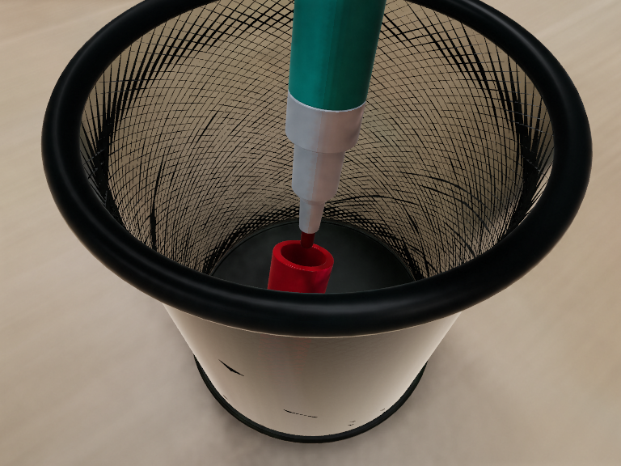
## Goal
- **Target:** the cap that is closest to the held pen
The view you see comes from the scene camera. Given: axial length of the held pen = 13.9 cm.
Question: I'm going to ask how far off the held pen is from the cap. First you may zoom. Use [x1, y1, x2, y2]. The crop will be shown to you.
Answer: [240, 140, 390, 290]
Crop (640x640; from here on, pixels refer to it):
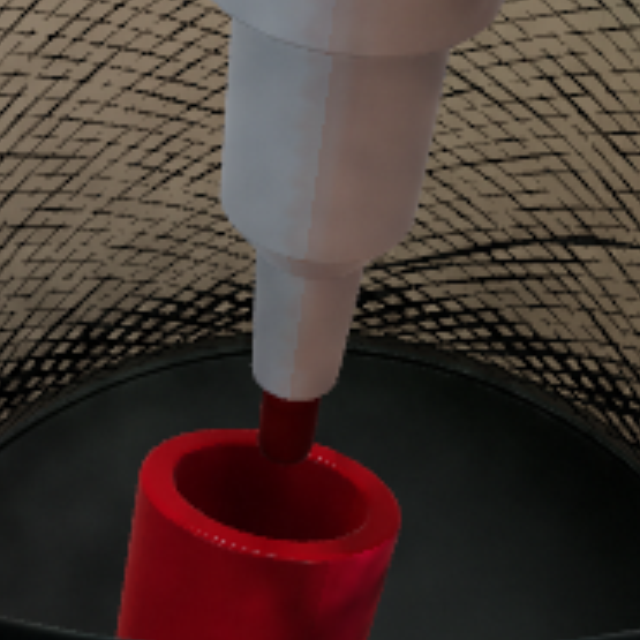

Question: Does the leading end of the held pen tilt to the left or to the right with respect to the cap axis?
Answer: right

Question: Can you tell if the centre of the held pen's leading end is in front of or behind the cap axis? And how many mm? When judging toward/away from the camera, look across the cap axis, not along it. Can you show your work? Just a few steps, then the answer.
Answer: Leading end at (283, 455), cap at (272, 488)
Gap along the axis ≈ 1.9 mm
Pushed straight in, it lands at (277, 482)
Its miss has a component of 7.1 px away from the viewer
Scale that way ≈ 7.19 px/mm
Offset = 7.1 / 7.19 = 1.0 mm
So: 1.0 mm behind

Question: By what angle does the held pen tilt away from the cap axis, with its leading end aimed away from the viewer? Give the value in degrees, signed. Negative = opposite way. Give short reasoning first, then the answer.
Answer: If it were straight, the held pen would be seen about 64° from end-on
It's seen about 46° from end-on
Its tail end leans 64 - 46 = 18° toward the viewer, so its leading end points away from the viewer
So: 18

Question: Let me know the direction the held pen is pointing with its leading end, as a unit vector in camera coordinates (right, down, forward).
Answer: [-0.10, 0.73, 0.67]

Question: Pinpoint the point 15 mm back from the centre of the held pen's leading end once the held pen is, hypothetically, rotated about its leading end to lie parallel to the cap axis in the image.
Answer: (331, 235)
